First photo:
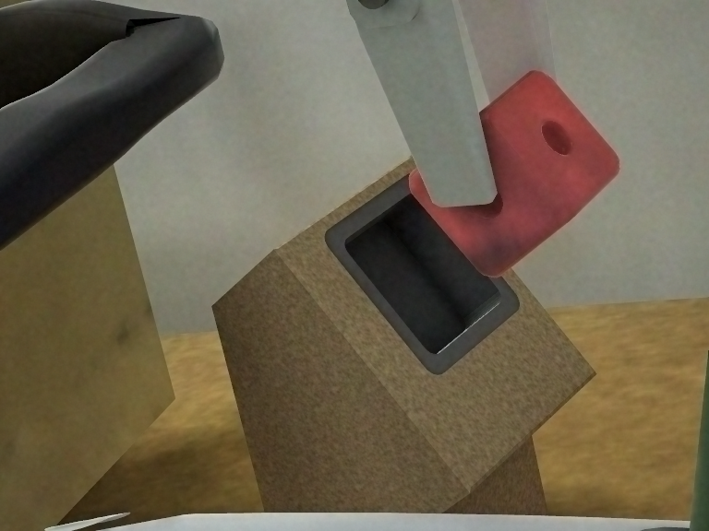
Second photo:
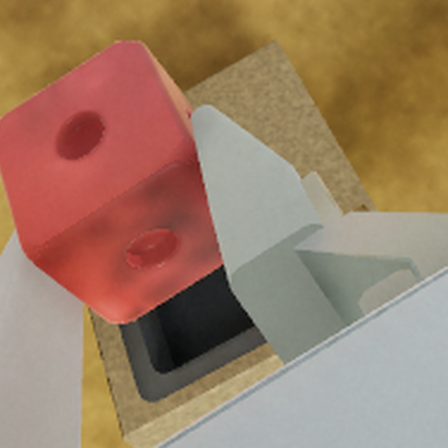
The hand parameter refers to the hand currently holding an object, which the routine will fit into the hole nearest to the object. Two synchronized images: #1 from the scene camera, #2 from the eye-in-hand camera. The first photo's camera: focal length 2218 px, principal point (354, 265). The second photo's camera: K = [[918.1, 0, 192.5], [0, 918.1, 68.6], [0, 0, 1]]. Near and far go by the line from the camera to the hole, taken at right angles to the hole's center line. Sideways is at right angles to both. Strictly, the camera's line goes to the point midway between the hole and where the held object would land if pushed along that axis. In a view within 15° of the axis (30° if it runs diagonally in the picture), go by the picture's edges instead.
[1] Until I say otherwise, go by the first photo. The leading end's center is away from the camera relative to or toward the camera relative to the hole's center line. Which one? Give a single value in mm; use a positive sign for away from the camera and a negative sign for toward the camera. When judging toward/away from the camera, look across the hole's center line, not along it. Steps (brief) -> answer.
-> The first photo: leading end at (472, 208), hole at (424, 271)
The second photo: leading end at (165, 223), hole at (206, 265)
Let g be the gap along the axis, d the offset away from the first photo's camera, and s the offset downward in the first photo
s ≈ -4.3 mm
In the first photo it looks 19.0 mm out along the axis: 0.76 g + 0.65 d = 19.0
In the second photo it looks -0.4 mm across the axis (right is positive): -0.96 d + 0.27 s = -0.4
Solving: g = 25.7 mm, d = -0.8 mm
Answer: -0.8
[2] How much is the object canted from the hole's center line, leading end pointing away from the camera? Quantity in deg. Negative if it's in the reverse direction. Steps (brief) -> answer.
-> Leading end at (472, 208)
30 mm back along its center line: (549, 144)
If it were straight, that would be at (548, 145)
The difference has a component of 1.8 px away from the camera
At about 2.47 px/mm, that's 1.8 / 2.47 = 0.7 mm
Its tail end leans asin(0.7 / 30) = 1° that way, so its leading end points toward the camera
Answer: -1
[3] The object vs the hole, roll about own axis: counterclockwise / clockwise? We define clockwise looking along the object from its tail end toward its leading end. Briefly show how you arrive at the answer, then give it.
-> Across its leading end, its midline runs from (430, 159) to (515, 258)
Matched to the hole, that would run from (431, 158) to (513, 259)
So it's rolled about 3° counterclockwise
Answer: counterclockwise
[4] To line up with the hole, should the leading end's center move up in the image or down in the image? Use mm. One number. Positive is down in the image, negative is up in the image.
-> 4.3
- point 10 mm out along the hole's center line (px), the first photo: (447, 251)
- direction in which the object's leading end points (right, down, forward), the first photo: [-0.58, 0.50, 0.65]
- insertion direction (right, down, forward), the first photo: [-0.56, 0.49, 0.67]
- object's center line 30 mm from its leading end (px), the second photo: (87, 143)
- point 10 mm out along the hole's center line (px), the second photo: (187, 244)
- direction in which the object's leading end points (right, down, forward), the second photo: [0.42, 0.57, 0.70]
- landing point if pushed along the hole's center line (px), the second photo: (215, 278)
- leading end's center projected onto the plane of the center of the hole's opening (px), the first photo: (412, 259)
